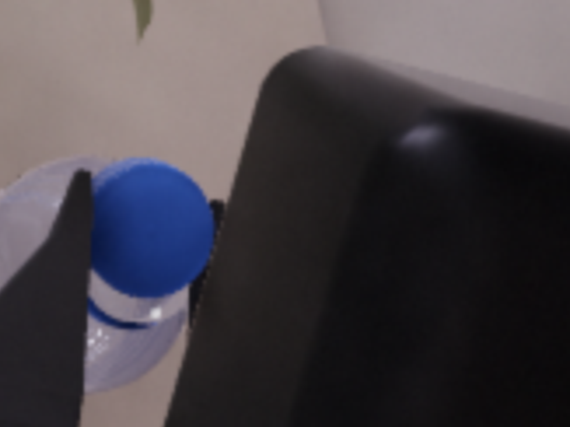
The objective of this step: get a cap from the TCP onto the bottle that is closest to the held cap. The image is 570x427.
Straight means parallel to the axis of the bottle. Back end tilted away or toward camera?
toward
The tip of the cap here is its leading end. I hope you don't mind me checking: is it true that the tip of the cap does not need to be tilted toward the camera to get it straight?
No
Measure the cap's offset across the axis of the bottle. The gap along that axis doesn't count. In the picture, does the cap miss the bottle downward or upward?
It misses upward in the picture.
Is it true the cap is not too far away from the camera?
Yes
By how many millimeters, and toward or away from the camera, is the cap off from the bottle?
2.6 mm toward the camera.
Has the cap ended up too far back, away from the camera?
No
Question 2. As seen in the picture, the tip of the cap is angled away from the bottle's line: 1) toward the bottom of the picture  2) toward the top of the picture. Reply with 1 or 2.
2
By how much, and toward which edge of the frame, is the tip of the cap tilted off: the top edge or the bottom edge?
10° toward the top edge
